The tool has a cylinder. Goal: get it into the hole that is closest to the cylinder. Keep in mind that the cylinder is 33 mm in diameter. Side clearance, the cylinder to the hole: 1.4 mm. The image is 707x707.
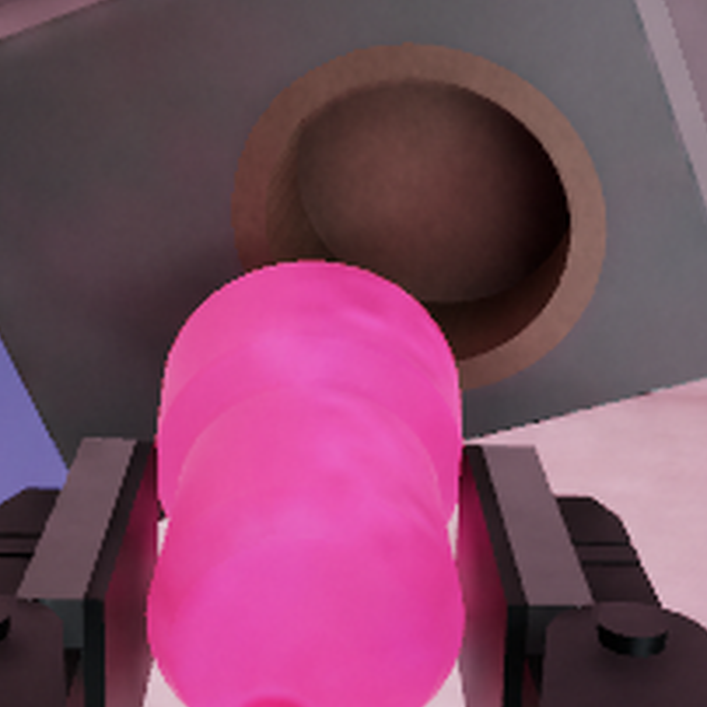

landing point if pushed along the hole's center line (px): (334, 335)
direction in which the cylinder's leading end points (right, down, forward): [-0.01, -0.42, 0.91]
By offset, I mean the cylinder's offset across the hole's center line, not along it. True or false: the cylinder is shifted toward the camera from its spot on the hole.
False
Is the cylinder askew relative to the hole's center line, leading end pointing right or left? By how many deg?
10 degrees left
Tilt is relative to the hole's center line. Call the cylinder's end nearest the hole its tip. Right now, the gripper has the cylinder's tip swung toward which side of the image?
Left
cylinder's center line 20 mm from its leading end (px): (309, 481)
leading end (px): (311, 387)
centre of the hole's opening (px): (415, 226)
